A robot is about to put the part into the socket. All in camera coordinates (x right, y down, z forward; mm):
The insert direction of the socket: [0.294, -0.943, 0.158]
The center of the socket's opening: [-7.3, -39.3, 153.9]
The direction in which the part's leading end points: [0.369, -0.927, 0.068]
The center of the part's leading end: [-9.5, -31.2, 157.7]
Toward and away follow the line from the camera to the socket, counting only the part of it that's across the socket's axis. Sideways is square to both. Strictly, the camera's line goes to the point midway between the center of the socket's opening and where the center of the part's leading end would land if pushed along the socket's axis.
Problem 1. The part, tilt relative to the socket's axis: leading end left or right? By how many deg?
4° right
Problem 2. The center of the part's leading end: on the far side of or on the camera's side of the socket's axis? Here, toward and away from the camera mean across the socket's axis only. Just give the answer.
Far side
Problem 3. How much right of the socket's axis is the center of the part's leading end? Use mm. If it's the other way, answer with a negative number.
0.9
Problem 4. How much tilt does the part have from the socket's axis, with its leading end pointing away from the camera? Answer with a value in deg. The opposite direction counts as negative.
-6
